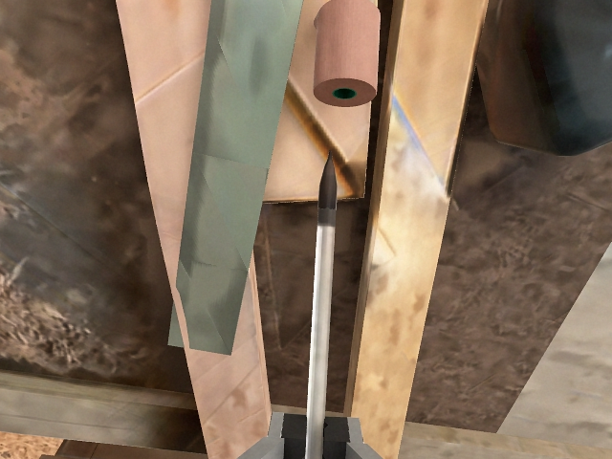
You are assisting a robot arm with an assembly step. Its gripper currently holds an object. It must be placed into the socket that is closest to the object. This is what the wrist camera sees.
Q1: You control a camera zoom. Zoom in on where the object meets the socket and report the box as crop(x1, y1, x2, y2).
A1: crop(200, 20, 410, 230)
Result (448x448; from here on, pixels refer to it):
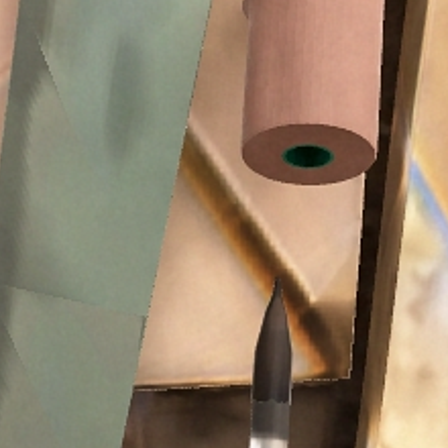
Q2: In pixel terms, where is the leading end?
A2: x=277, y=277
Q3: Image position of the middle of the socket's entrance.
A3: x=307, y=156
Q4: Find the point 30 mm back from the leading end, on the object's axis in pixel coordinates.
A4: x=269, y=429
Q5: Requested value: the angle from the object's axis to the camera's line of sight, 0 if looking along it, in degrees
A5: 75 degrees
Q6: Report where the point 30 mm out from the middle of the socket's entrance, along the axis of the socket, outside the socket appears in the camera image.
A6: x=299, y=307
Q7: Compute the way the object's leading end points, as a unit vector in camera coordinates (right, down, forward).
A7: [0.06, -1.00, 0.04]
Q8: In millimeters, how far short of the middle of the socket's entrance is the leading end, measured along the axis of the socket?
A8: 23.3 mm
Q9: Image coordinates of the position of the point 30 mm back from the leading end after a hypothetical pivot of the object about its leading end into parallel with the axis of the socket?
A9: x=268, y=428
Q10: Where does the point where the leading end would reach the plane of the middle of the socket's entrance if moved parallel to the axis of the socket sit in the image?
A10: x=284, y=163
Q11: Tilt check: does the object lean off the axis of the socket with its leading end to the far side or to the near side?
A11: near side
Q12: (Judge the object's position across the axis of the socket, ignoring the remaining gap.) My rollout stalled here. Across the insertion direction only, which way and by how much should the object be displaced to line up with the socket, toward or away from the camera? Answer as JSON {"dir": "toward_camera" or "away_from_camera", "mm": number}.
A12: {"dir": "toward_camera", "mm": 3.4}
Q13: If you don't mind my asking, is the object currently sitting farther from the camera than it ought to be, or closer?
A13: farther
